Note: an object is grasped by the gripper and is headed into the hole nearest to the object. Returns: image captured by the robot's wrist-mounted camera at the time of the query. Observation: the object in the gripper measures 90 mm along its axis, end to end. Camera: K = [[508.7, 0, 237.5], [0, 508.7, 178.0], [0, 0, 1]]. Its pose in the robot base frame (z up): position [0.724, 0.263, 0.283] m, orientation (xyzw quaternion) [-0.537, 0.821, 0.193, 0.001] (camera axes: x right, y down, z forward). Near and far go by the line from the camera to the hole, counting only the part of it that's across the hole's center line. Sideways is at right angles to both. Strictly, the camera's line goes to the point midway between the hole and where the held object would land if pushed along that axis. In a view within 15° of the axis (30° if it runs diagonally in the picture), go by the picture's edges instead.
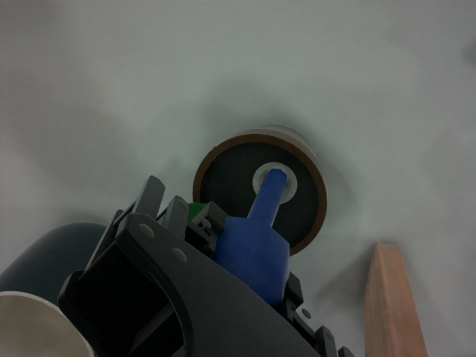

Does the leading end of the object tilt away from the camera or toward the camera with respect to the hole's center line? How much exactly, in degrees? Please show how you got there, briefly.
If it were straight, the object would be seen about 19° from end-on
It's seen about 30° from end-on
Its back end leans 30 - 19 = 11° away from the camera, so its leading end points toward the camera
=> toward, 11 degrees
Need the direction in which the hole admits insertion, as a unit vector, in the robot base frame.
[0.00, 0.00, -1.00]
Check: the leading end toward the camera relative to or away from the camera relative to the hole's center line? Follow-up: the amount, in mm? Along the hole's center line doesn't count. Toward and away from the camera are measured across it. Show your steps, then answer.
Leading end at (279, 171), hole at (274, 183)
Gap along the axis ≈ 1.3 mm
Pushed straight in, it lands at (279, 170)
Its miss has a component of 14.2 px toward the camera
Scale that way ≈ 1.93 px/mm
Offset = 14.2 / 1.93 = 7.4 mm
=> toward, 7.4 mm
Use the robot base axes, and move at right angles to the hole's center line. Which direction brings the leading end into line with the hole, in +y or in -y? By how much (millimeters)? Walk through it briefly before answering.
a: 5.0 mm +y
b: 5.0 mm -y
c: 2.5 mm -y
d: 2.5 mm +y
Move right ≈ 0.4 mm, along [-0.72, -0.69, 0.00]
Move away from the camera ≈ 7.3 mm, along [-0.69, 0.72, 0.00]
y: 0.4 × -0.69 + 7.3 × 0.72 = 5.0 mm
=> a
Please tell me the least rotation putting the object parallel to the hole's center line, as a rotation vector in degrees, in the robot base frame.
[7, 8, 0]
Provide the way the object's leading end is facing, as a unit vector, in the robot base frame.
[0.14, -0.12, -0.98]
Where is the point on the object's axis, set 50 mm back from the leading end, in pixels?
(256, 229)
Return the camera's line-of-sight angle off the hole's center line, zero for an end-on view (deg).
21 degrees
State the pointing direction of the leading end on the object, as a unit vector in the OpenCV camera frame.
[0.25, -0.48, 0.84]
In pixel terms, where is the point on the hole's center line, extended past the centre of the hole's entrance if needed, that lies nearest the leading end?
(274, 184)
